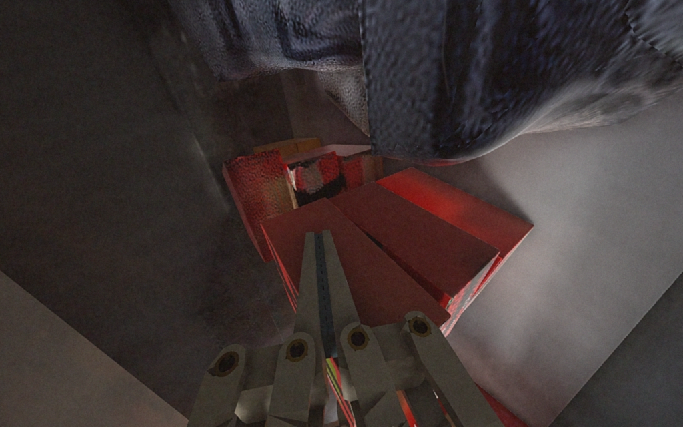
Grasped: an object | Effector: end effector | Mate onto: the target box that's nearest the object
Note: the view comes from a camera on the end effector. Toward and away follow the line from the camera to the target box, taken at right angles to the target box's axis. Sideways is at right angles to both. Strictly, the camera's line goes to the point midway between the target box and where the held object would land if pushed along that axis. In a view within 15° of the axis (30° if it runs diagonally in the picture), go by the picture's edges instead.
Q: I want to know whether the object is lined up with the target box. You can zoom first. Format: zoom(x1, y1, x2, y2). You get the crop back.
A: zoom(170, 57, 540, 427)
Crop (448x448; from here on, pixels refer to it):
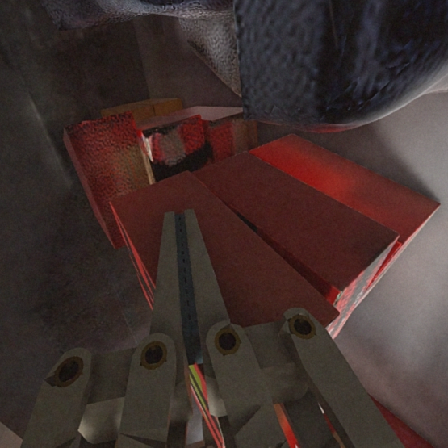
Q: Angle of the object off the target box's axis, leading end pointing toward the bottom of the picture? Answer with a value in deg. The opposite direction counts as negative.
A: 2
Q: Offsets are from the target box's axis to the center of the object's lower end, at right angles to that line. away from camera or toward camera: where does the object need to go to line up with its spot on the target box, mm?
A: away from camera, 5.9 mm
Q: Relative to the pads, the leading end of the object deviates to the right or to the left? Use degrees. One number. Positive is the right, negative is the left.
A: 66
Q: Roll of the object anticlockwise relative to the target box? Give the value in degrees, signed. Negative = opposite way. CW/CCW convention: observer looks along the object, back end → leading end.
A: -2
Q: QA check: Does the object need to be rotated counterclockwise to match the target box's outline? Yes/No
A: Yes
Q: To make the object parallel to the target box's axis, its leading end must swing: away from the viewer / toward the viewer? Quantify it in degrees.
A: 3 degrees away
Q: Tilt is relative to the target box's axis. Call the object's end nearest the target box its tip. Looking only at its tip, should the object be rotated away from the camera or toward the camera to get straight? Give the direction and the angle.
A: Away from the camera, 3°
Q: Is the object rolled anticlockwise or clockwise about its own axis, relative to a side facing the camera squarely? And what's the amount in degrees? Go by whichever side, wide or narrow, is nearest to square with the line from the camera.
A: 24 degrees anticlockwise
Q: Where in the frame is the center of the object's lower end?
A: (237, 278)
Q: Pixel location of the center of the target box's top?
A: (239, 276)
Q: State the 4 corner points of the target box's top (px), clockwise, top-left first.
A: (189, 172), (342, 292), (292, 385), (197, 269)
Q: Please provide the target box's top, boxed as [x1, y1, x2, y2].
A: [189, 172, 342, 385]
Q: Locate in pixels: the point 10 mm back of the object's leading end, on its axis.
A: (226, 286)
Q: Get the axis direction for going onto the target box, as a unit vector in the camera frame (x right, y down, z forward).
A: [0.81, -0.37, 0.46]
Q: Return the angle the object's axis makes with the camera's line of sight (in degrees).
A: 69
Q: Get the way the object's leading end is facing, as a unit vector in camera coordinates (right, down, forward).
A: [0.84, -0.37, 0.41]
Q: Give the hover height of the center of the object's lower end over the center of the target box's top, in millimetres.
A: 4.7
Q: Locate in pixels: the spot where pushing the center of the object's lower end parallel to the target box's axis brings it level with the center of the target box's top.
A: (243, 275)
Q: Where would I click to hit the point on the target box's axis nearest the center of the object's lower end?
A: (234, 279)
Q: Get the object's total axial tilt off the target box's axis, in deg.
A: 3
